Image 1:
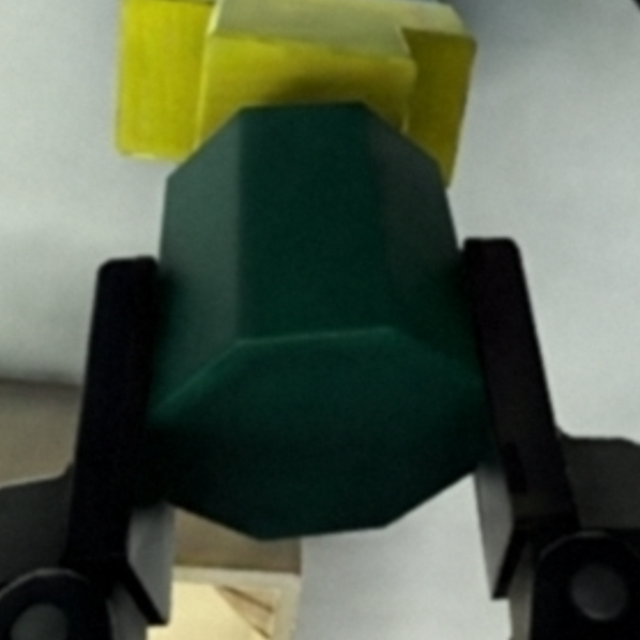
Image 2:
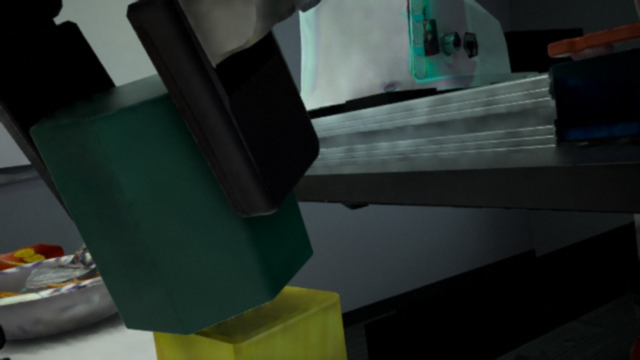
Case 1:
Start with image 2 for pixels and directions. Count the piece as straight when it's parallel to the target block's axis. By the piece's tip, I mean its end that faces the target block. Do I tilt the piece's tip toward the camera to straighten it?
Yes.

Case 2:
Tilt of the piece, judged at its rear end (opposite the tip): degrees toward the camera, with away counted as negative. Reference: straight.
13°

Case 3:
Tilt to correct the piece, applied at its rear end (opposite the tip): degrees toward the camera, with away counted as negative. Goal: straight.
-13°

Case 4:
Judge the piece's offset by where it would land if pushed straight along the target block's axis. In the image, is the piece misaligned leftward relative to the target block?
Yes

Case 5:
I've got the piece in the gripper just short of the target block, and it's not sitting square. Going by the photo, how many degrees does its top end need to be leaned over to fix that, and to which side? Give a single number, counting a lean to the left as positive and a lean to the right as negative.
-11°

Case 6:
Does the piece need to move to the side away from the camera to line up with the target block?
Yes

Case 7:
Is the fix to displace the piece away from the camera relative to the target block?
Yes

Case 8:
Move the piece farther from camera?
Yes
